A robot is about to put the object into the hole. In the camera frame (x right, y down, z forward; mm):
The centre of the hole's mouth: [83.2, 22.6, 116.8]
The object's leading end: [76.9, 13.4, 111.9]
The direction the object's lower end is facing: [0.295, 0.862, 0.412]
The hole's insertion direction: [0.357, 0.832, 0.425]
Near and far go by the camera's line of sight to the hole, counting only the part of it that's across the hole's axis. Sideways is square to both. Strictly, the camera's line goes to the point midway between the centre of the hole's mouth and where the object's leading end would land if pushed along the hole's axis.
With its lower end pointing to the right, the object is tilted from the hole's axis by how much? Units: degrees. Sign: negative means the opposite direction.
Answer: -3
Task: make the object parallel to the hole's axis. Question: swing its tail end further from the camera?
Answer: No
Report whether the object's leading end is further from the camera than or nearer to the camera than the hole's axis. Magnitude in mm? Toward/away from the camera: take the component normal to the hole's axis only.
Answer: Nearer, 1.2 mm
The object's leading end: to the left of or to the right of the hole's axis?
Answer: Left
